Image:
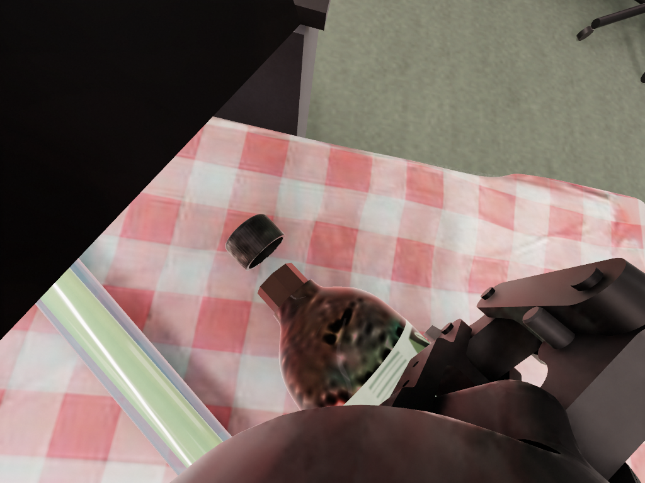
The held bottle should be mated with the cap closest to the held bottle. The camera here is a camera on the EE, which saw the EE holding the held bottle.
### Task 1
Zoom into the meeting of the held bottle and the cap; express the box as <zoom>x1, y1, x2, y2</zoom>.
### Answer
<zoom>170, 210, 400, 440</zoom>
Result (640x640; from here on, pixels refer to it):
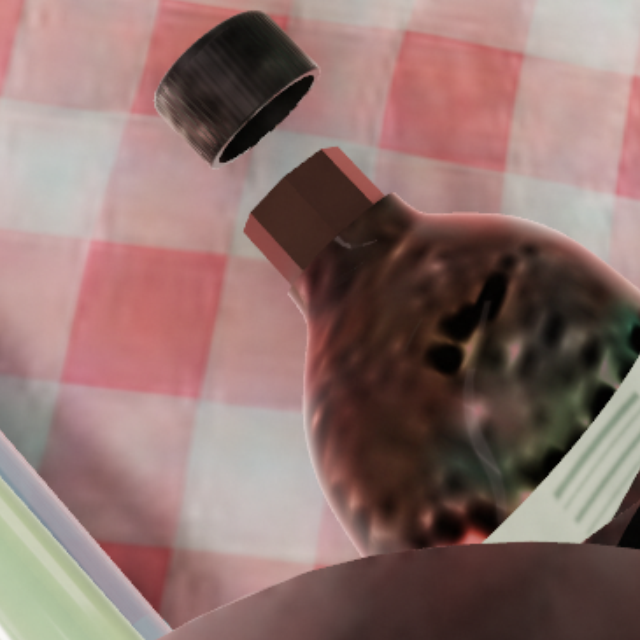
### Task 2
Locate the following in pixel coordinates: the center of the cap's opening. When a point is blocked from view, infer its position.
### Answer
(267, 119)
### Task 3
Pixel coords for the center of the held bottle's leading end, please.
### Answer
(290, 187)
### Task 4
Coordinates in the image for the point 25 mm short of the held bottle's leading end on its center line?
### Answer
(382, 285)
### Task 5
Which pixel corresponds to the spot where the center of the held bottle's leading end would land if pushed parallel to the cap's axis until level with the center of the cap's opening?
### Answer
(242, 137)
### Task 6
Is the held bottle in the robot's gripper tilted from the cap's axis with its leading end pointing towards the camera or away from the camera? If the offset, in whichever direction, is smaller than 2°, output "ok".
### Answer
Away
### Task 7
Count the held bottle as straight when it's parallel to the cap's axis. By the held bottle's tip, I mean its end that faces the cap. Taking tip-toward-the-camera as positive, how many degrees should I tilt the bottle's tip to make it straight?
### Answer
6 degrees
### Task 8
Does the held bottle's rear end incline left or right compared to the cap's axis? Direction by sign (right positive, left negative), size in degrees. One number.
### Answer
0
